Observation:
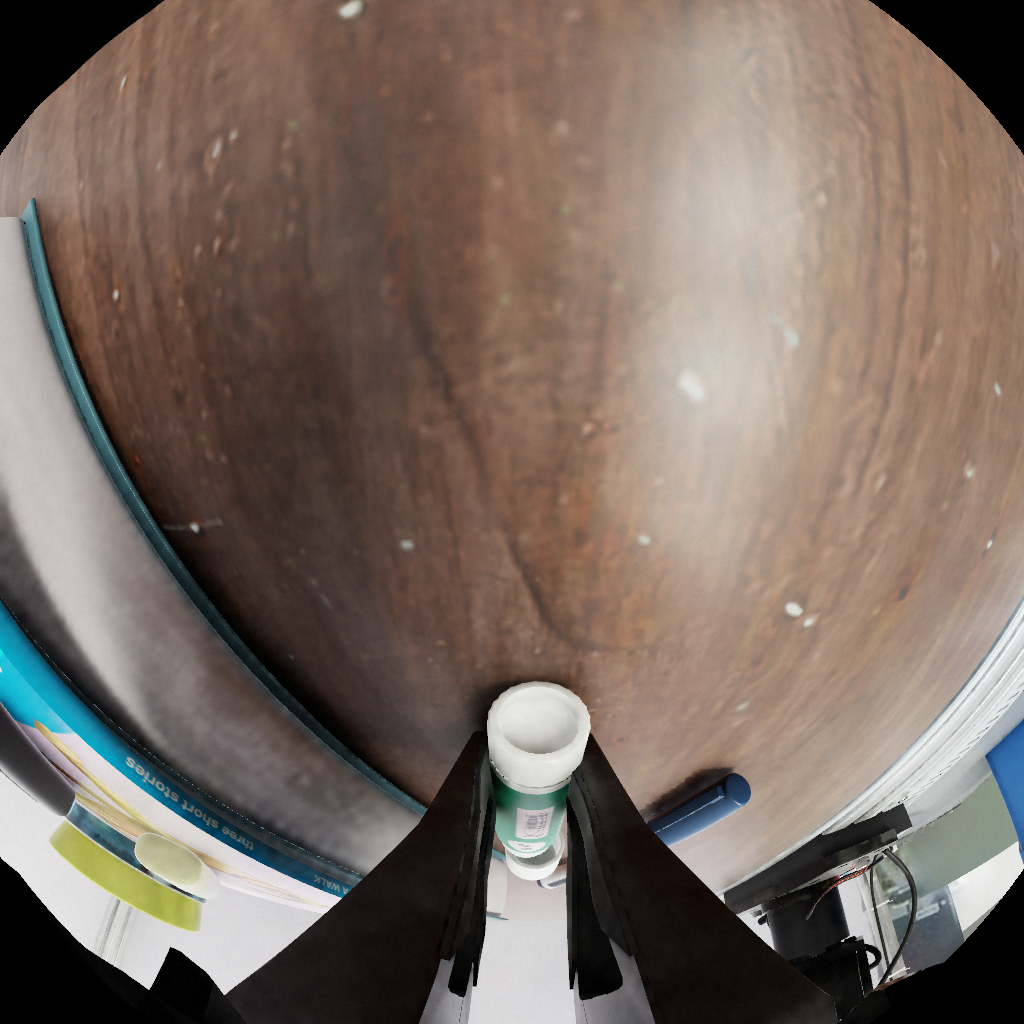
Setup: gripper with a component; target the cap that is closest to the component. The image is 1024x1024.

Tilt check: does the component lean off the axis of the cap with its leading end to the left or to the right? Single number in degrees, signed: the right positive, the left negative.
0

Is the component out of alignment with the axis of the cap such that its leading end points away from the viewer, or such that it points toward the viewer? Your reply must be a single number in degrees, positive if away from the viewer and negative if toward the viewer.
0

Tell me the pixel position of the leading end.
[526, 837]

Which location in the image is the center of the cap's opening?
[534, 842]

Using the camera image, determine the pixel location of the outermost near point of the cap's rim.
[532, 865]

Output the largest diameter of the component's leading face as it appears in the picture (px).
47 px

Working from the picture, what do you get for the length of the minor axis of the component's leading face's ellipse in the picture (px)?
40 px

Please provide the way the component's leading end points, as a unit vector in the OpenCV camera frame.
[-0.01, 0.87, 0.49]

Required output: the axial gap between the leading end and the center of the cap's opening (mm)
4.4 mm

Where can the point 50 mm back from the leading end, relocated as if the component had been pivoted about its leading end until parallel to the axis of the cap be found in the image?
[531, 776]

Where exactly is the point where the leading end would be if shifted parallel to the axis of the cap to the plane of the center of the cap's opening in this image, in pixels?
[525, 841]

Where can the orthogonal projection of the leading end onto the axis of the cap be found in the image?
[535, 838]
